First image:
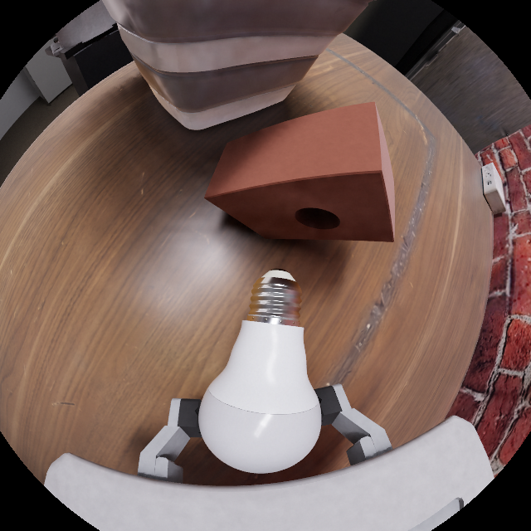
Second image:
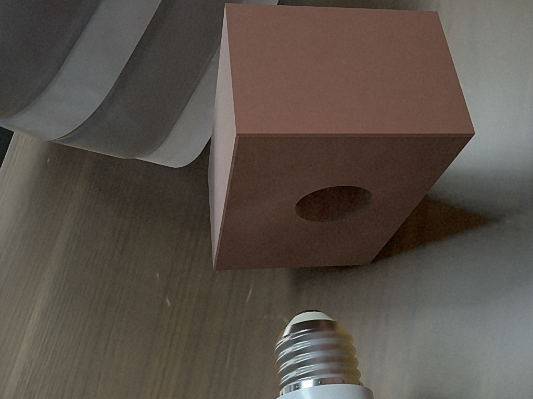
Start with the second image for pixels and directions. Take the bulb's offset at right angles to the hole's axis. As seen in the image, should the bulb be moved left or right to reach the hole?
Right
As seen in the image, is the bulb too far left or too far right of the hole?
Too far left
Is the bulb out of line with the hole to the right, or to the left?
left
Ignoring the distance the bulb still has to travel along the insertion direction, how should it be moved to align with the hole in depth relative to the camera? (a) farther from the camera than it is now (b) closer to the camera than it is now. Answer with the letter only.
b
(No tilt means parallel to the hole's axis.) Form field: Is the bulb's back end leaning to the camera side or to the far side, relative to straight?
The back end leans 8° to the camera side.
